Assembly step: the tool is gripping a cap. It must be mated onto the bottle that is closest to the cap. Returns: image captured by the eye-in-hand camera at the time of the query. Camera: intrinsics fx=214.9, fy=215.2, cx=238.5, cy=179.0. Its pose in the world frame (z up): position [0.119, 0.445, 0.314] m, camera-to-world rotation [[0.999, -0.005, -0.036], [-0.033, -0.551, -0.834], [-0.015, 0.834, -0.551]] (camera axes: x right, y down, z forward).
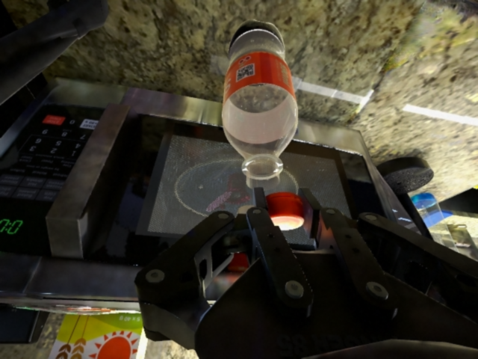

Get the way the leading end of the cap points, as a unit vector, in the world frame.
[0.02, 0.01, -1.00]

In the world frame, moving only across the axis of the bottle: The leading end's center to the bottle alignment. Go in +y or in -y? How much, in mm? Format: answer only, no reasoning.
3.2 mm +y

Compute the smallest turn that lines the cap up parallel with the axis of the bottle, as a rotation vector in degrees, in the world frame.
[0, 1, 0]

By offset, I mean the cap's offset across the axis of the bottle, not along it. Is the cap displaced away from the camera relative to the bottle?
Yes

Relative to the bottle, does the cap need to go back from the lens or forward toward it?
Forward toward the lens, 5.0 mm.

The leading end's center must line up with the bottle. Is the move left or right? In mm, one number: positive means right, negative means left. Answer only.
-12.5

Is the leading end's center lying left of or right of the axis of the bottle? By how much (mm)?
12.5 mm right
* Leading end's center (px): [281, 201]
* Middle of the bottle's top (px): [262, 168]
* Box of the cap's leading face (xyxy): [261, 192, 301, 210]
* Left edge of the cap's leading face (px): [261, 202]
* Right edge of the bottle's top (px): [283, 166]
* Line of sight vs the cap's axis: 63 degrees
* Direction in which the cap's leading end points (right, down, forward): [0.03, -0.84, 0.54]
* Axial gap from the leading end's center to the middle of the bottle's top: 28.1 mm
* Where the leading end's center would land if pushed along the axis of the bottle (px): [278, 171]
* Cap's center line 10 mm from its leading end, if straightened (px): [282, 214]
